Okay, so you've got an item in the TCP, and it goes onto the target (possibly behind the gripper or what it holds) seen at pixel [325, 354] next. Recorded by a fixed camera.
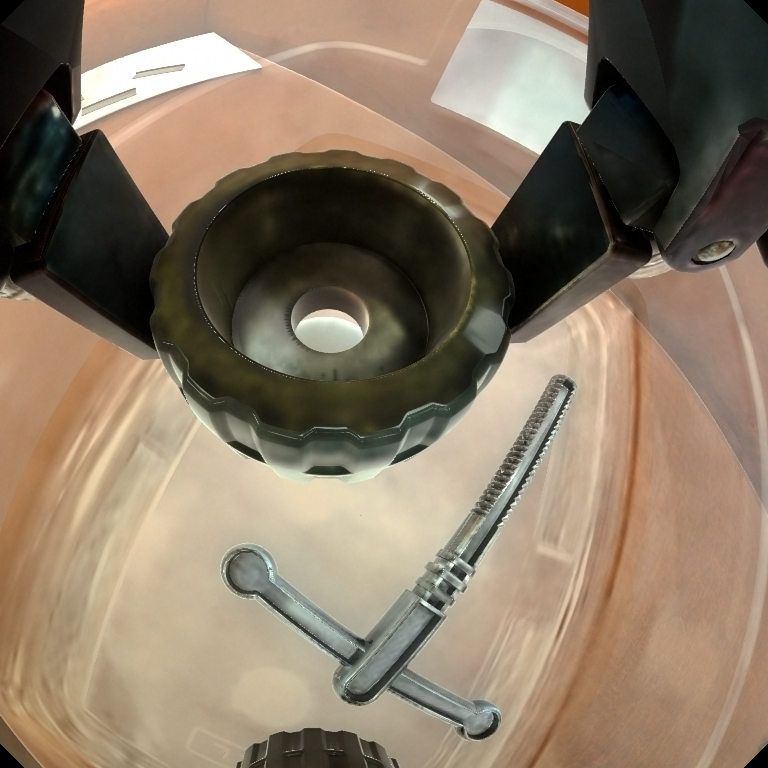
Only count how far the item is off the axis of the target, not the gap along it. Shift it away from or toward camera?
Away

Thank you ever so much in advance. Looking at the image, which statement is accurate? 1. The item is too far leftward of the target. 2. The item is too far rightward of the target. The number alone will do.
2

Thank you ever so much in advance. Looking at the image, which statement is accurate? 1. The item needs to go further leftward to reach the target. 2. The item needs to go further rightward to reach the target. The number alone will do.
1

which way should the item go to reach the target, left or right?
left
